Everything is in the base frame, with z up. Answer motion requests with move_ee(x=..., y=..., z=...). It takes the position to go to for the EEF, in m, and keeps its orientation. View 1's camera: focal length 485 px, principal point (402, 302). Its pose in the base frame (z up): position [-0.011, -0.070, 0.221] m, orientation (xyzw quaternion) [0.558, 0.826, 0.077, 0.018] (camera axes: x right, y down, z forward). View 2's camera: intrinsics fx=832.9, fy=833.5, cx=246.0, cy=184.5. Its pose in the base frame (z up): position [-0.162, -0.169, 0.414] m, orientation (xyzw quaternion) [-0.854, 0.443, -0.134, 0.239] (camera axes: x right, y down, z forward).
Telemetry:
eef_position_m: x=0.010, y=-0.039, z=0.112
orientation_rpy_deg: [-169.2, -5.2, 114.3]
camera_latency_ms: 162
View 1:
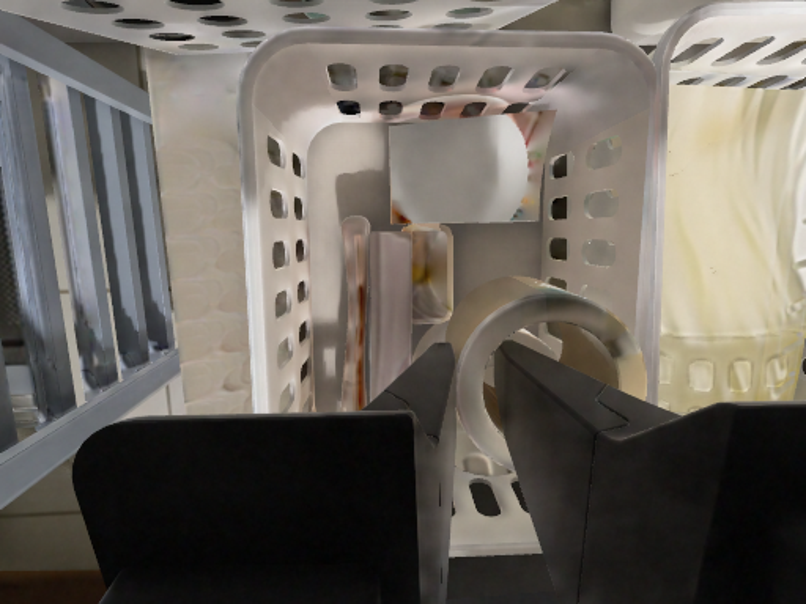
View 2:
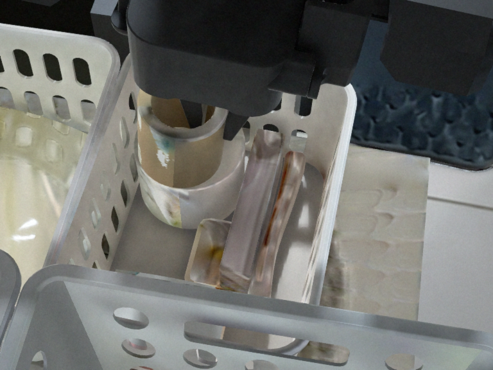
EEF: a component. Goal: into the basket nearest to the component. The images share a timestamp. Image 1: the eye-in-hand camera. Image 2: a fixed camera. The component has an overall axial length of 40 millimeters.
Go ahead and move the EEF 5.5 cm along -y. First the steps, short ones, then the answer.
Now at x=0.010, y=-0.039, z=0.112
Move by x=0.000, y=-0.055, z=0.000
x: 0.010 + 0.000 = 0.010
y: -0.039 - 0.055 = -0.094
z: 0.112 + 0.000 = 0.112
Answer: move_ee(x=0.010, y=-0.094, z=0.112)

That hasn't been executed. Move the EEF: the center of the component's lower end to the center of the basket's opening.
move_ee(x=0.009, y=-0.057, z=0.104)

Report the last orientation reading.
[-169.2, -5.2, 114.3]
